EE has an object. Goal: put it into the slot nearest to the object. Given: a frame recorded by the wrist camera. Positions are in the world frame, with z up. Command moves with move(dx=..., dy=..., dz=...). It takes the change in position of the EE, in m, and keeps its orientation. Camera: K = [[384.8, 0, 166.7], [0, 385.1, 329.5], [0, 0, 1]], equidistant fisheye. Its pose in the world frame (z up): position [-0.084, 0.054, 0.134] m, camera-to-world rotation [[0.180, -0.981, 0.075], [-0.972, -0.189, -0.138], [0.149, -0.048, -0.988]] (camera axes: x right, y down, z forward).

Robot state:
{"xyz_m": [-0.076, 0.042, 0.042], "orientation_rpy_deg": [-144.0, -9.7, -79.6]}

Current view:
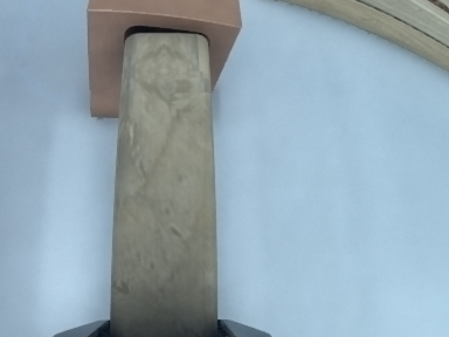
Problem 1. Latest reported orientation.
[-144.0, -9.7, -79.6]

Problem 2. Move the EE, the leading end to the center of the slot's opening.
move(dx=0.001, dy=0.000, dz=0.000)
